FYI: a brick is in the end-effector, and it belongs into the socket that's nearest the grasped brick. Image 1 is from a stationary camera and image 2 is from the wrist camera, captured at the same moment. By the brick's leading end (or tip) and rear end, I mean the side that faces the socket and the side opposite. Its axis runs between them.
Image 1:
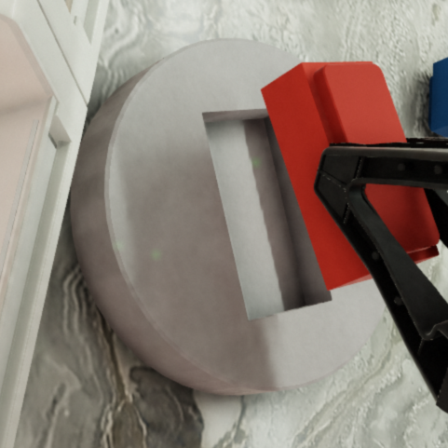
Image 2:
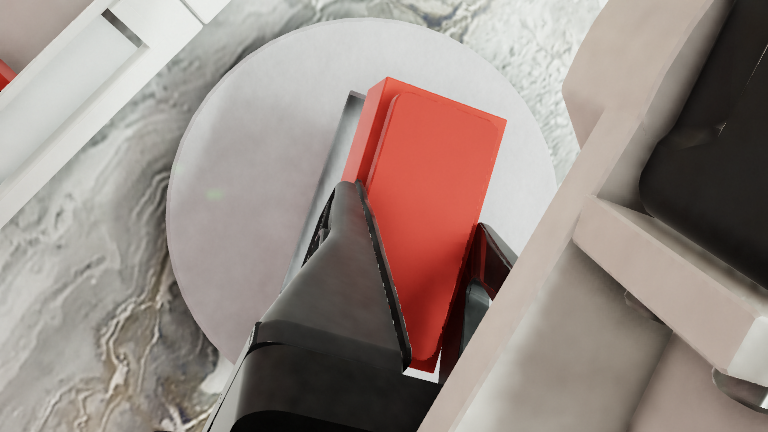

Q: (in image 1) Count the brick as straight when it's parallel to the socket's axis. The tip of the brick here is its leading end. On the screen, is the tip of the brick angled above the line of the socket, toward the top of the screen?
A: No

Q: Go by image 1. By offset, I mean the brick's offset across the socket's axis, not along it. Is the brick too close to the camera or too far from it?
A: Too far

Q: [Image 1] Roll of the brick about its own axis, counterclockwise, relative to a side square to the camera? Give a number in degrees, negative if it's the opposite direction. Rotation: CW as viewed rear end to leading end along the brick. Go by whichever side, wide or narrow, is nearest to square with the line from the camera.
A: -12

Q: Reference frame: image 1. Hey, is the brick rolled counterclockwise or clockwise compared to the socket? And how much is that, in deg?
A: 1° counterclockwise

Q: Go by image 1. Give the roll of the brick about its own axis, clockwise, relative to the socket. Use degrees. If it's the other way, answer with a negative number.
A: -1

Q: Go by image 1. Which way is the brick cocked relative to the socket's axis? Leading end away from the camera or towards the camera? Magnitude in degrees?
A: 5° towards

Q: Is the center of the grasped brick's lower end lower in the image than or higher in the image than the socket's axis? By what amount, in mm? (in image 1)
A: 1.7 mm higher

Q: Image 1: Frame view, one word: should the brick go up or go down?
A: down
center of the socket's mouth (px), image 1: (269, 209)
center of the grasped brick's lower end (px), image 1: (329, 183)
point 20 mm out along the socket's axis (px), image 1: (307, 196)
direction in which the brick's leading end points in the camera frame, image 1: [-0.68, 0.31, 0.67]
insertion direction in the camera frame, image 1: [-0.66, 0.19, 0.73]
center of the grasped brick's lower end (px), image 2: (390, 224)
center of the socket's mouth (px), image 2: (369, 219)
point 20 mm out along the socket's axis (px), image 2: (378, 226)
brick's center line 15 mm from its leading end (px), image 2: (405, 225)
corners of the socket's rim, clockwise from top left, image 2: (350, 89), (463, 131), (388, 344), (274, 308)
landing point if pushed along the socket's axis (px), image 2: (374, 214)
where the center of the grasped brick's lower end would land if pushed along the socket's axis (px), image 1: (270, 203)
